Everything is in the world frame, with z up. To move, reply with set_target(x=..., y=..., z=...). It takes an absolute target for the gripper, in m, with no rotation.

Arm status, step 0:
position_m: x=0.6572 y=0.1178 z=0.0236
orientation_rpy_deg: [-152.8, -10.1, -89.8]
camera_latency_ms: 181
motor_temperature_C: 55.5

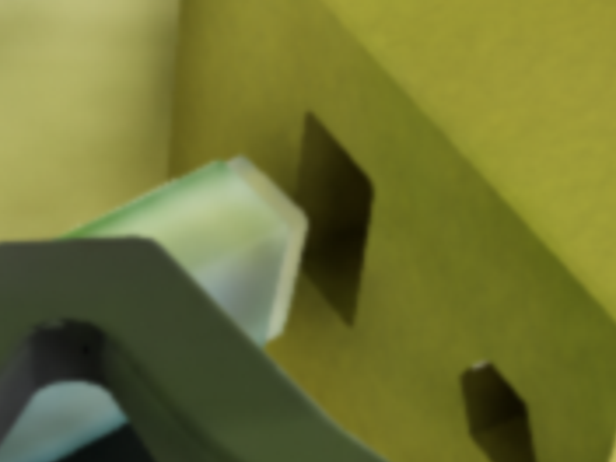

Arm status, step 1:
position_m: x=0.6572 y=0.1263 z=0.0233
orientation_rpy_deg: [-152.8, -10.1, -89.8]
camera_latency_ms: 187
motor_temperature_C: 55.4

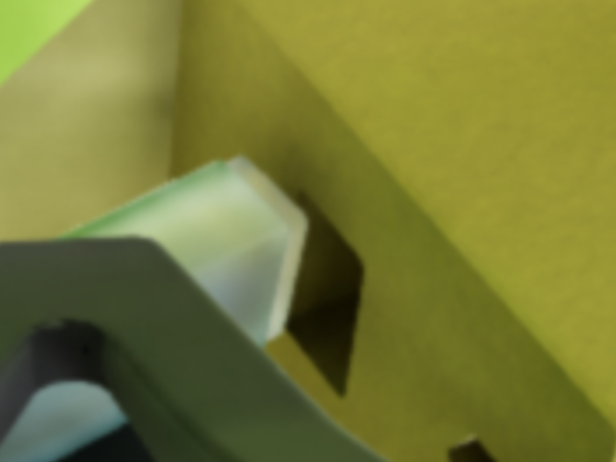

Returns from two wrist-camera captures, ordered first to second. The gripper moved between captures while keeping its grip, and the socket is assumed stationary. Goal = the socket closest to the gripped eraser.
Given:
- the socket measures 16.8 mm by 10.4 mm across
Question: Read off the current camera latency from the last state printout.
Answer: 187 ms
